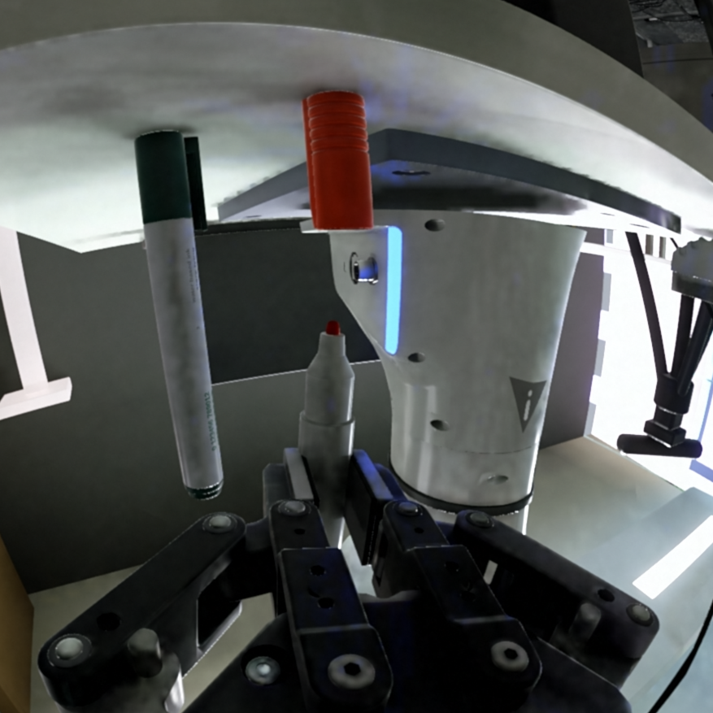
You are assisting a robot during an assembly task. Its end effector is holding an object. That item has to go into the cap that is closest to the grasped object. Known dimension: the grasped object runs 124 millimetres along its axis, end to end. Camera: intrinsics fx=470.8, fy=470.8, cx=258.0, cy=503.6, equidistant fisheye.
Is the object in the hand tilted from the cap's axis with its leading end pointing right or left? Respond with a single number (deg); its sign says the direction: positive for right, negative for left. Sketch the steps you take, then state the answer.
Leading end at (333, 320)
50 mm back along its center line: (323, 472)
If it were straight, that would be at (338, 473)
The difference has a component of 15.4 px left
At about 3.02 px/mm, that's 15.4 / 3.02 = 5.1 mm
Its rear end leans asin(5.1 / 50) = 6° that way, so its leading end points right
=> +6
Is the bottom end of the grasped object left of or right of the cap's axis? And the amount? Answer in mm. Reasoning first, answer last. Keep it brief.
Leading end at (333, 320), cap at (344, 228)
Gap along the axis ≈ 27.2 mm
Pushed straight in, it lands at (327, 228)
Its miss has a component of 17.6 px left
Scale that way ≈ 3.5 px/mm
Offset = 17.6 / 3.5 = 5.0 mm
=> left, 5.0 mm
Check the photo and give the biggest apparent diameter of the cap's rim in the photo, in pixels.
49 px
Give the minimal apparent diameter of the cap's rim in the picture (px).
2 px
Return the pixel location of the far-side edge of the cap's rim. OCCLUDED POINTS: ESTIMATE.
(344, 229)
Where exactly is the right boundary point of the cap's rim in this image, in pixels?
(369, 228)
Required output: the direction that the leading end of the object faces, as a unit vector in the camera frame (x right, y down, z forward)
[0.00, -0.84, -0.54]
